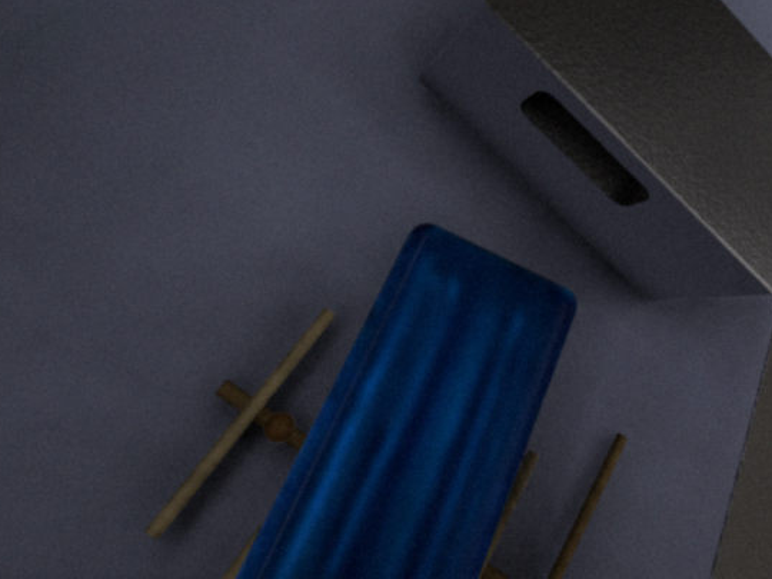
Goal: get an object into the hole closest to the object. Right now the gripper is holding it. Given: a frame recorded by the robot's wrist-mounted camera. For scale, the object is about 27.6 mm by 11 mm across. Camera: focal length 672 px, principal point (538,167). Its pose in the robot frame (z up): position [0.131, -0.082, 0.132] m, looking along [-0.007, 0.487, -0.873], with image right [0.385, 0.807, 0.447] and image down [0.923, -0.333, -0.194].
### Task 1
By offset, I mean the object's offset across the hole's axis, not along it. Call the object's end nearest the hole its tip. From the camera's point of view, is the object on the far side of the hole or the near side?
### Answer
The near side
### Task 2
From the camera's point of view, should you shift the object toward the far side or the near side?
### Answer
The far side
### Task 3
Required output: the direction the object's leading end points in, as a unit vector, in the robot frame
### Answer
[-0.64, 0.77, -0.03]
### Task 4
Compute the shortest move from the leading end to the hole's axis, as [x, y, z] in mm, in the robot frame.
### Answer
[2.6, 1.3, -8.3]
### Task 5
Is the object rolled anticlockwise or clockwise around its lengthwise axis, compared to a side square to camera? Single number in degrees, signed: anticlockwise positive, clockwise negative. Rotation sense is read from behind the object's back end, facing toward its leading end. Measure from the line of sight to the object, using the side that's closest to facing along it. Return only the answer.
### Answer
-8
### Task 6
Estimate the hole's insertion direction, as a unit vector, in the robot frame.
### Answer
[-0.44, 0.90, 0.00]
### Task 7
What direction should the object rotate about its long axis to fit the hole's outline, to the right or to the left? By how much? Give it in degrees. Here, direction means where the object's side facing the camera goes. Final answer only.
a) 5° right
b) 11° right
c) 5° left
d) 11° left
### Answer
b
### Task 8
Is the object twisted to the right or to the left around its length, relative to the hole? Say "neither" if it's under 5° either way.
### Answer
left
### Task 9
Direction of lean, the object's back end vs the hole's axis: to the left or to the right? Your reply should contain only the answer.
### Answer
right
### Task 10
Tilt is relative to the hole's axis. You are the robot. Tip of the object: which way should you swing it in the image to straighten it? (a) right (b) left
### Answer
a
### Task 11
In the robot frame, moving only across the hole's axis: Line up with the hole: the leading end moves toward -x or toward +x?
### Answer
+x
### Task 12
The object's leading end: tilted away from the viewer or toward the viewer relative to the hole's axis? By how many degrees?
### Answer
2° toward
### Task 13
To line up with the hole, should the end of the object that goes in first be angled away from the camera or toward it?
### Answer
away
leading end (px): (496,260)
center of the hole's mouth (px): (584,151)
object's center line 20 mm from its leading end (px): (441,386)
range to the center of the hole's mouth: 12.4 cm
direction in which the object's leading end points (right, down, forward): [0.36, -0.84, 0.41]
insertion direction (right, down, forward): [0.56, -0.70, 0.44]
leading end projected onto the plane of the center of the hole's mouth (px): (596,129)
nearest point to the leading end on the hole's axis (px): (489,275)
